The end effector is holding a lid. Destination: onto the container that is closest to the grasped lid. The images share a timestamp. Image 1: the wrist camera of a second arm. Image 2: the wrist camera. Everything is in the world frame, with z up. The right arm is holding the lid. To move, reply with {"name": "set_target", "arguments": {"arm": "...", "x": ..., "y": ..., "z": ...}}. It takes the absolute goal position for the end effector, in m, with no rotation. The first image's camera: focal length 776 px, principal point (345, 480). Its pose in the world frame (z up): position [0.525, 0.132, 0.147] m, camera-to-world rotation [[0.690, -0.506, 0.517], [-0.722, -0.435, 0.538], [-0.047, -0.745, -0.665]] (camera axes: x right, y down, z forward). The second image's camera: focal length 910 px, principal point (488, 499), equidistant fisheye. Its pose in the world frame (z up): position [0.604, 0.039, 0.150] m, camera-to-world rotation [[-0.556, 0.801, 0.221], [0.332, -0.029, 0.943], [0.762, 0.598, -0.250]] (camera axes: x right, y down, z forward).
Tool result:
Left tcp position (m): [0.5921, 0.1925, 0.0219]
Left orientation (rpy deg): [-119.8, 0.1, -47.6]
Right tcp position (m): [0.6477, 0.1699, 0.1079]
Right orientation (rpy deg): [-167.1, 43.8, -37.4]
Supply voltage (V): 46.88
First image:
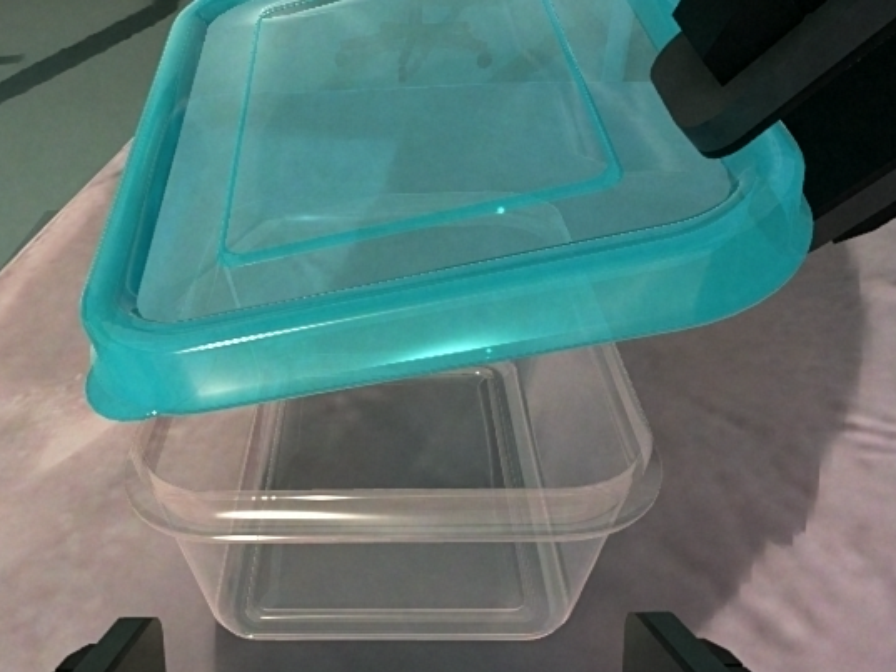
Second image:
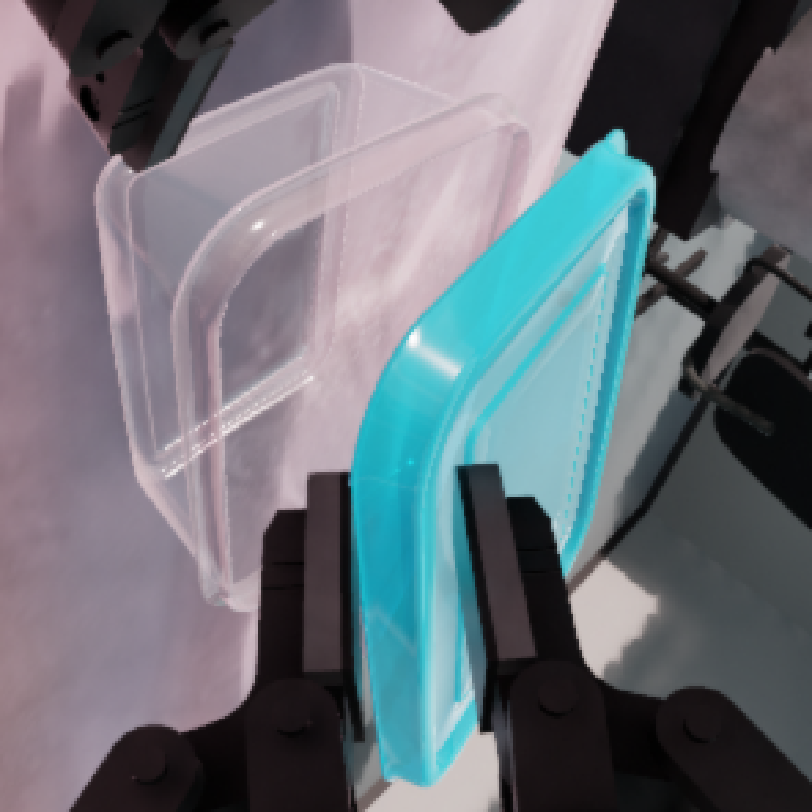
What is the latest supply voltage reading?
46.88 V
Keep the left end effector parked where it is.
{"name": "set_target", "arguments": {"arm": "left", "x": 0.5921, "y": 0.1925, "z": 0.0219}}
